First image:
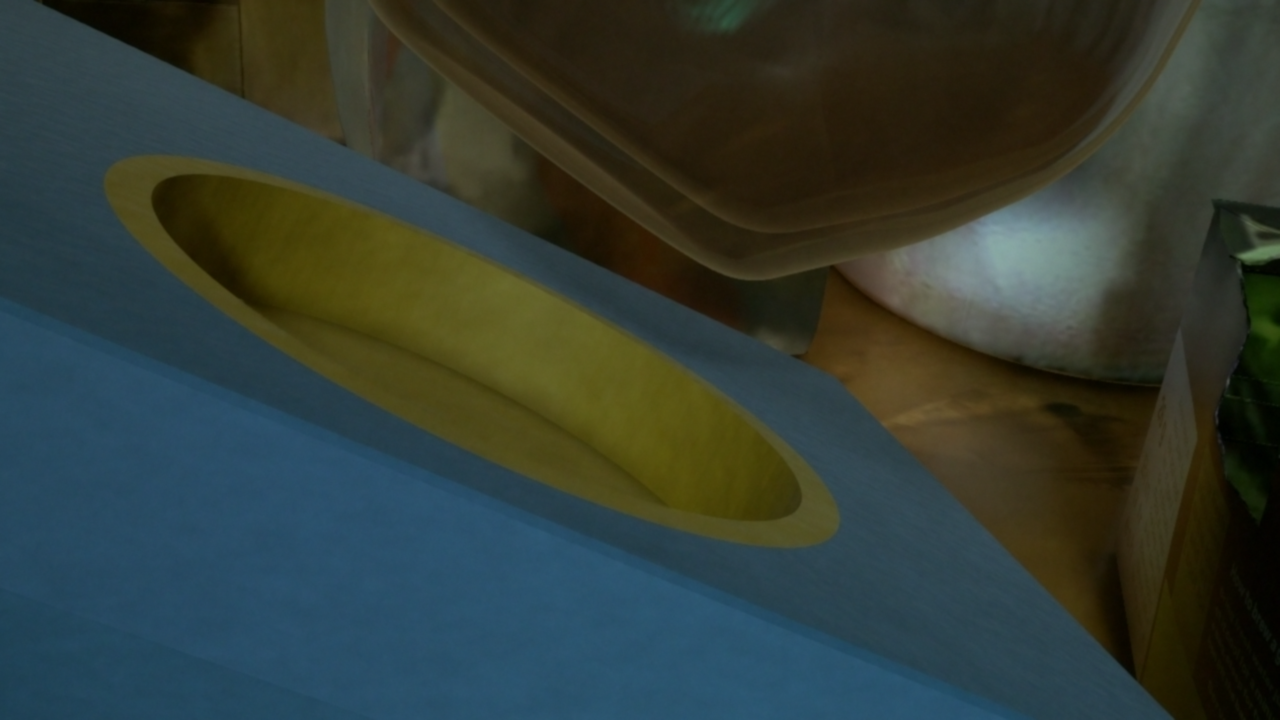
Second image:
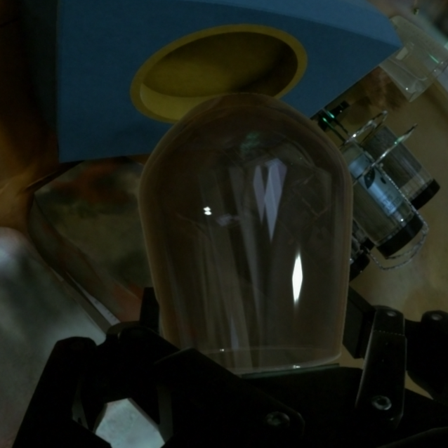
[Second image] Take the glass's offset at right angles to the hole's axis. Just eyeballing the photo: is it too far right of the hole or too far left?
It's too far right.
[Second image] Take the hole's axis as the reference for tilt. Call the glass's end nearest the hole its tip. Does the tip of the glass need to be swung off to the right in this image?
No.
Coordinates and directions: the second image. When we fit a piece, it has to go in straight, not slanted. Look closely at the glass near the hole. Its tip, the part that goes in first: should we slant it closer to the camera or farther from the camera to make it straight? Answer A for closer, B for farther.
A
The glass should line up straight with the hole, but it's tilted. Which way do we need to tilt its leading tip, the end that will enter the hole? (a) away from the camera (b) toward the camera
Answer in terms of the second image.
b
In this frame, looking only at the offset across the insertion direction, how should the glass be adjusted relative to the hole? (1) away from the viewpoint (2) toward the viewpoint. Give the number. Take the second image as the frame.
2
